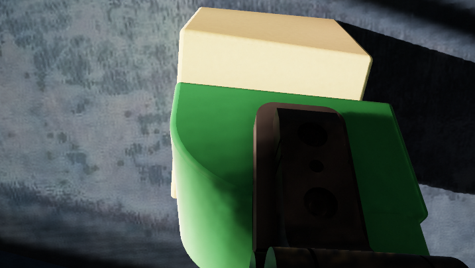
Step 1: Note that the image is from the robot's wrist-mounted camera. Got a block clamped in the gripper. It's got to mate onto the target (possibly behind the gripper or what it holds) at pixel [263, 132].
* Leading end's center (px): x=270, y=156
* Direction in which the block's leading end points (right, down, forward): [-0.01, -0.78, 0.62]
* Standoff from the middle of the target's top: 18 mm
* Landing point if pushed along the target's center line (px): x=267, y=133

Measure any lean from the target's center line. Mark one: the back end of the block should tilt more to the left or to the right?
right

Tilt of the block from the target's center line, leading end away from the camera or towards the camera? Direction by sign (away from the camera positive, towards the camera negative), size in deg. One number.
-25

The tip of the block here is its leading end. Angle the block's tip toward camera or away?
away

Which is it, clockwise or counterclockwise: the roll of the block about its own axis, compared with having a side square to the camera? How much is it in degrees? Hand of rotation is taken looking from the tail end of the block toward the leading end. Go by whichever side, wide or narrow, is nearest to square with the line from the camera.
Clockwise, 11 deg

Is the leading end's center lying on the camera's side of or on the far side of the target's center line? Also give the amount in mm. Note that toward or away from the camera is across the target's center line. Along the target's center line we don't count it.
Far side, 1 mm

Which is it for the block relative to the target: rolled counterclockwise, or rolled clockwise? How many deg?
Counterclockwise, 1 deg

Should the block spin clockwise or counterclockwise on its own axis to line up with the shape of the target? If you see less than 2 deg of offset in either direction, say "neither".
neither

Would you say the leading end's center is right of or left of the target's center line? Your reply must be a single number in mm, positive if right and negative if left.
2
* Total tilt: 25 deg
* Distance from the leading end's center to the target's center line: 2 mm
